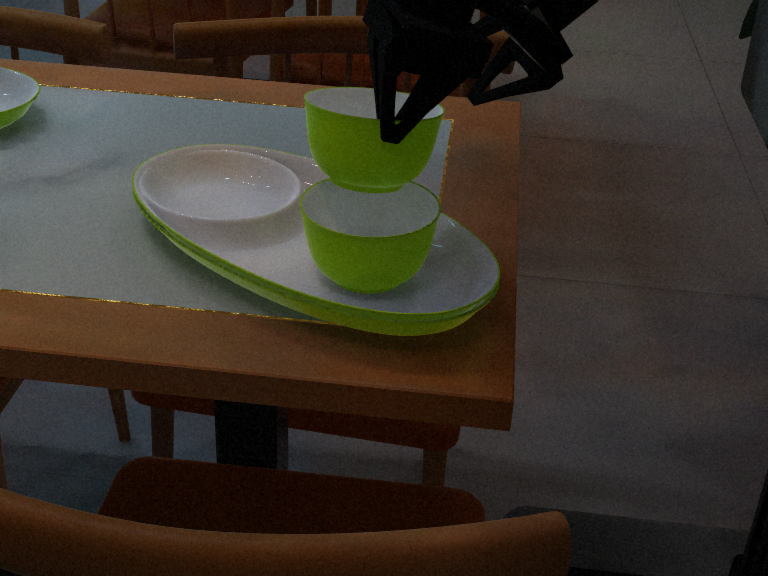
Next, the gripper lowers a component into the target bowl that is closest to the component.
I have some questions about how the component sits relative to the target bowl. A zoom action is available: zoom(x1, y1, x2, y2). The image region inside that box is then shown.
zoom(240, 60, 490, 310)
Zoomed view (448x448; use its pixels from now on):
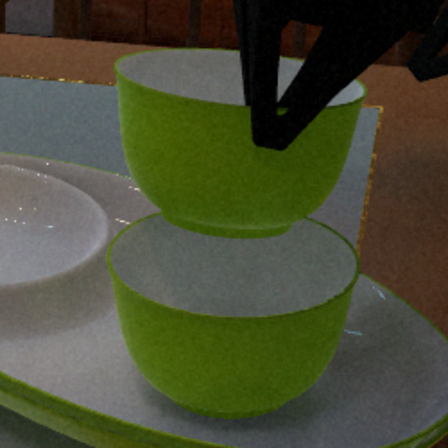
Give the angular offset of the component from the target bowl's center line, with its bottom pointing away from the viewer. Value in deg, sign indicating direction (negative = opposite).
-9
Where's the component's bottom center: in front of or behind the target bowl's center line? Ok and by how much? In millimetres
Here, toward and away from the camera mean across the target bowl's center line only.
29.3 mm behind
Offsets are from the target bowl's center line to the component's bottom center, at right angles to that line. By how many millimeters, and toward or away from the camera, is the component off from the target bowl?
29.3 mm away from the camera.
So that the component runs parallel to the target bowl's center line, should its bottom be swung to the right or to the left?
right
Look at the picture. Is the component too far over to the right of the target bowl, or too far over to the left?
left
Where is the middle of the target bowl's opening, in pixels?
(233, 258)
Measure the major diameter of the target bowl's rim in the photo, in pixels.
245
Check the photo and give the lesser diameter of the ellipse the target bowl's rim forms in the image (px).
110
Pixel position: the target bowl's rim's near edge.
(231, 316)
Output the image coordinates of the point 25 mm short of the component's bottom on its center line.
(232, 165)
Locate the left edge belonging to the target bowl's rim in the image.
(110, 252)
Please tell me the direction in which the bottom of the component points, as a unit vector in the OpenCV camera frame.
[-0.10, 0.92, 0.37]
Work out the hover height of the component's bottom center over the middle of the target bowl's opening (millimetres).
5.3
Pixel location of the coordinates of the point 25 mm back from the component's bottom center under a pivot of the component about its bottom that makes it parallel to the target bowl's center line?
(228, 168)
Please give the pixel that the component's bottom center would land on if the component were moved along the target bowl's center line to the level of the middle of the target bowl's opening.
(226, 229)
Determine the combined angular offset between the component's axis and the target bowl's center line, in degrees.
10
